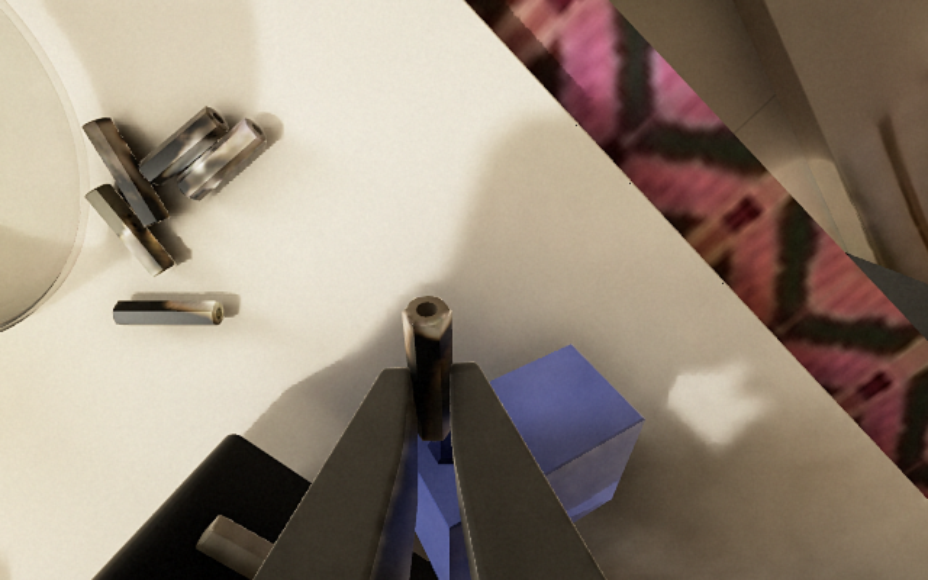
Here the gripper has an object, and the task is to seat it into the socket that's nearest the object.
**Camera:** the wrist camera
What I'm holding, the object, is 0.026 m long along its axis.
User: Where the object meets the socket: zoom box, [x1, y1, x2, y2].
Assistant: [320, 280, 620, 580]
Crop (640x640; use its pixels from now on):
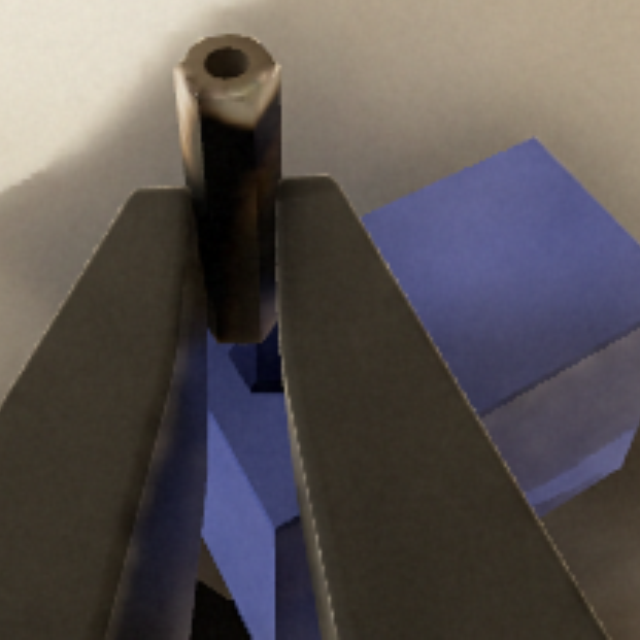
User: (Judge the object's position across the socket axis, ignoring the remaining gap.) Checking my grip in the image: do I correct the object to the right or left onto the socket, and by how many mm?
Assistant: Right, 3 mm
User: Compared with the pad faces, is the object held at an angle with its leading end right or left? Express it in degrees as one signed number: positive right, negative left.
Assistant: -2
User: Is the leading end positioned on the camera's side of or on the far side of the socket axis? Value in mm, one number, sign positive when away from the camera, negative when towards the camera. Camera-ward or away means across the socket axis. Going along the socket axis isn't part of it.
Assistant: -2
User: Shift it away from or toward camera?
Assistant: Away
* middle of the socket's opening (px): [279, 353]
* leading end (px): [240, 314]
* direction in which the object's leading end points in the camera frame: [-0.01, 0.75, 0.66]
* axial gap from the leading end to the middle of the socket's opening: 9 mm
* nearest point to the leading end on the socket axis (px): [278, 290]
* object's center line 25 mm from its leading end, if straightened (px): [230, 76]
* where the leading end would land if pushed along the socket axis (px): [243, 376]
